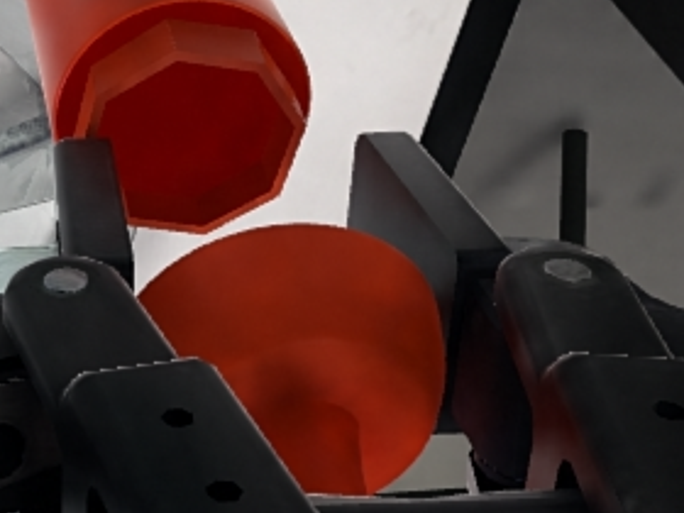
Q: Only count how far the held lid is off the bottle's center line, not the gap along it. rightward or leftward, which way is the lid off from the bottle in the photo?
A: rightward
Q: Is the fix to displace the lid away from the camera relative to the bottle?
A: No
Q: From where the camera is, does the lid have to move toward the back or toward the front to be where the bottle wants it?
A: front
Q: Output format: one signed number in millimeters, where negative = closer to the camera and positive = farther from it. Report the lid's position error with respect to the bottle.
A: 5
